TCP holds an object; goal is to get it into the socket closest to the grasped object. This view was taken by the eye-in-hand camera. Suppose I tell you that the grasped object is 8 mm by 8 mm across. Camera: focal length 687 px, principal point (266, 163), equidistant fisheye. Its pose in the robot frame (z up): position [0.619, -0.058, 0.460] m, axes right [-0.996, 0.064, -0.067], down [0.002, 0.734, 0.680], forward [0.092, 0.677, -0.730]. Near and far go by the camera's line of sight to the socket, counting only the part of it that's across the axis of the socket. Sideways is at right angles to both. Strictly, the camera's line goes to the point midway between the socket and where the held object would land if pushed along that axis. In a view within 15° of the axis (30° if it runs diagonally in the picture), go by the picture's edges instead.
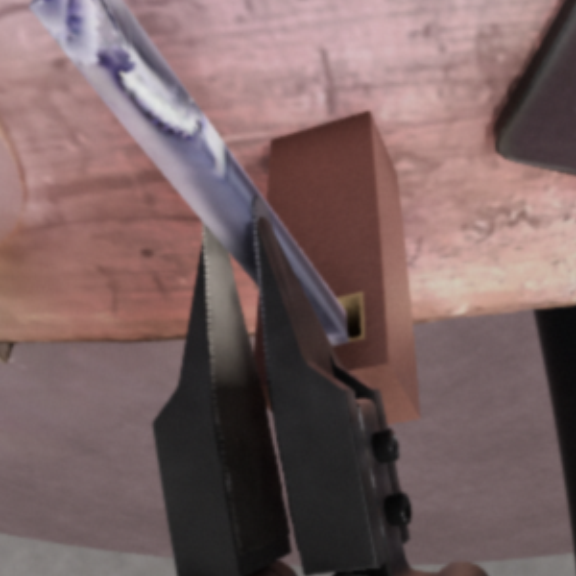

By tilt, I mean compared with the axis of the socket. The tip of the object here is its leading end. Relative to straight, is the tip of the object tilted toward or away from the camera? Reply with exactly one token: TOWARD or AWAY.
AWAY
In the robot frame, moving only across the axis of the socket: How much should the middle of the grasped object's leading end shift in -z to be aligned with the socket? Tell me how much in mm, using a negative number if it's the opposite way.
5.7
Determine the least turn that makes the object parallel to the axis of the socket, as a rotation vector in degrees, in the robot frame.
[3, 1, -2]
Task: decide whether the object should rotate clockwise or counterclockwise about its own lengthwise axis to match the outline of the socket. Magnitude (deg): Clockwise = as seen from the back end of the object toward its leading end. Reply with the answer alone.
2.9° clockwise
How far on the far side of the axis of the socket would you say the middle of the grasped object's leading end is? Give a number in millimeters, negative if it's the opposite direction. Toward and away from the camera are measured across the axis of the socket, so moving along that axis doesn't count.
-5.1
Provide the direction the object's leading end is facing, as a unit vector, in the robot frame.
[-0.38, 0.92, -0.05]
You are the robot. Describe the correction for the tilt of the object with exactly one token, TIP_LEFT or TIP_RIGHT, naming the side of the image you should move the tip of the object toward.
TIP_LEFT
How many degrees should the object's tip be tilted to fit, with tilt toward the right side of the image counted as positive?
-3.0°
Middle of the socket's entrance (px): (336, 320)
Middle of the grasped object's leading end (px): (330, 331)
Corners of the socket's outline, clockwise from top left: (314, 305), (359, 295), (360, 336), (313, 345)
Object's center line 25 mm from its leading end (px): (281, 270)
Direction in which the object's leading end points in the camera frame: [0.44, 0.64, 0.63]
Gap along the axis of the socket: 4.4 mm
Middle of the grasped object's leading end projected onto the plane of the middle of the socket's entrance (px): (336, 341)
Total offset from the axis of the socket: 5.7 mm
